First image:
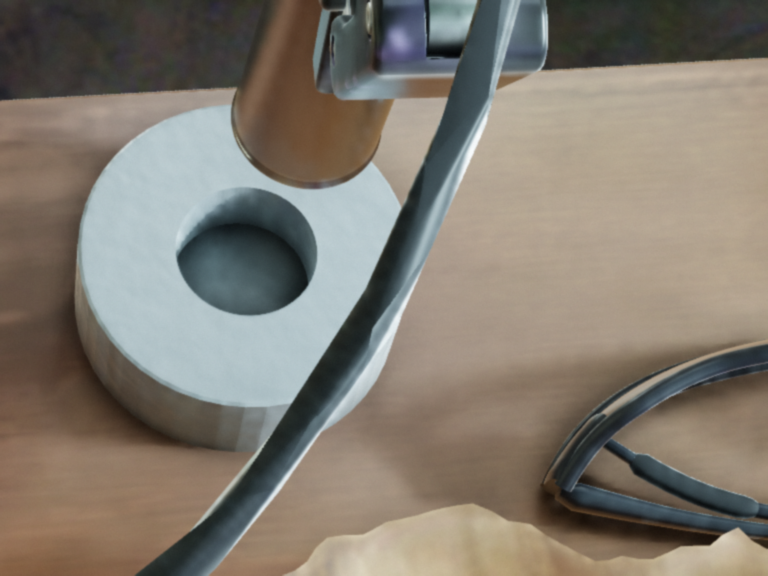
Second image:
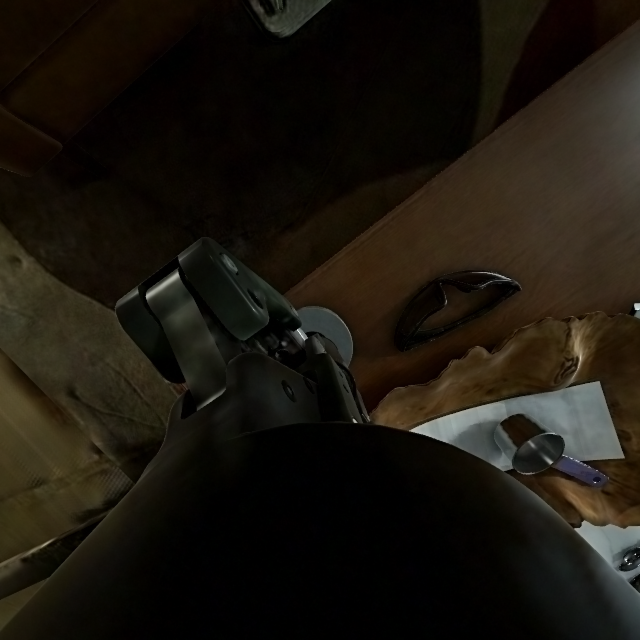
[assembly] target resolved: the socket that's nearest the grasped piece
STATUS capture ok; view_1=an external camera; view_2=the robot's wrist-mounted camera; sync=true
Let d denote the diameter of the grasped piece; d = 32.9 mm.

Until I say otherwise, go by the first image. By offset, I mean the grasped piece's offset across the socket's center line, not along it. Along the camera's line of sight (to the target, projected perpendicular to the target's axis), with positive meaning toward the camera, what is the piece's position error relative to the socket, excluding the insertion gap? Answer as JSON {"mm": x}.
{"mm": -4}

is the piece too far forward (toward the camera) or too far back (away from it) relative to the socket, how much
too far back, 4 mm

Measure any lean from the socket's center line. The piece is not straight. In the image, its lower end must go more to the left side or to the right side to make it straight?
right

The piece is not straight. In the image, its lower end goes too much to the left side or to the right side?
left

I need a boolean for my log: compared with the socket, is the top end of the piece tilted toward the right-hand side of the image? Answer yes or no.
yes

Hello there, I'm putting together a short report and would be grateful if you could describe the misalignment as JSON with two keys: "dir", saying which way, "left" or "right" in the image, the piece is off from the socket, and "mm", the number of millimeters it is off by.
{"dir": "right", "mm": 7}

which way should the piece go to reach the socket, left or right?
left

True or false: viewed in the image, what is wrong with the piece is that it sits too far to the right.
True
